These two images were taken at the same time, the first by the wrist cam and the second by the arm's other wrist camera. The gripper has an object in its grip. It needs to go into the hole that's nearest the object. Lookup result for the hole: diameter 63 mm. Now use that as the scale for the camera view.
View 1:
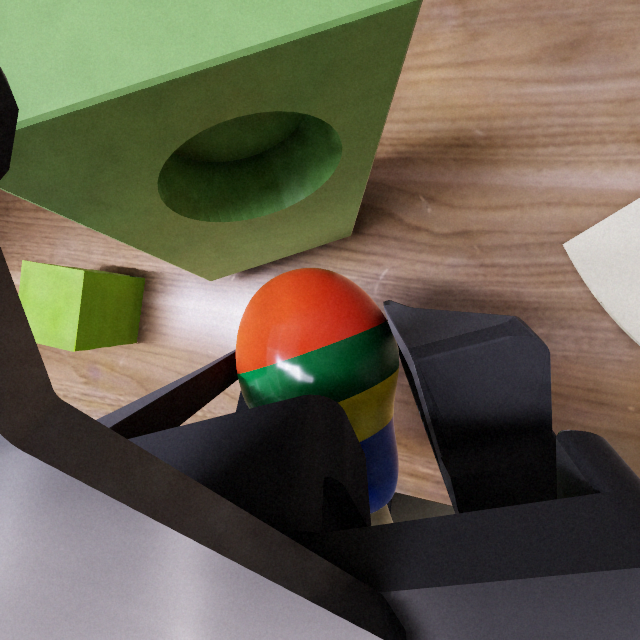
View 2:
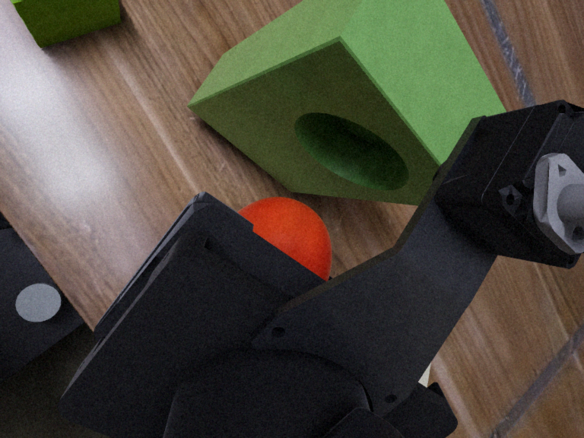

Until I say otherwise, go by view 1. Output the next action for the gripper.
Shift the object 0.0130 m closer to the camera. Then guide it straight in.
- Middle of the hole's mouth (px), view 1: (255, 180)
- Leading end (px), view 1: (288, 273)
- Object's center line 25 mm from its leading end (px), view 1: (309, 334)
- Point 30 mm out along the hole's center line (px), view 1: (282, 262)
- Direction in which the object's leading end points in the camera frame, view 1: [-0.33, -0.95, 0.02]
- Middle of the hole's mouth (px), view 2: (348, 155)
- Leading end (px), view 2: (303, 205)
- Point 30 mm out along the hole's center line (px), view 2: (320, 205)
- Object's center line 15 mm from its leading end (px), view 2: (289, 230)
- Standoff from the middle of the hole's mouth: 0.0315 m
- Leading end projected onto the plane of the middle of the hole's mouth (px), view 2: (332, 155)
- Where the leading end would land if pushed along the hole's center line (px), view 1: (263, 196)
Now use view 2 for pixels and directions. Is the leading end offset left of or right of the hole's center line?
Left
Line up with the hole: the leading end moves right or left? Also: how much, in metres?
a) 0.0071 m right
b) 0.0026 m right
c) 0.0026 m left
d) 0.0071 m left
a
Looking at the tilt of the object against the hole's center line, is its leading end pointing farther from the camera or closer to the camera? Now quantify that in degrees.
1° closer
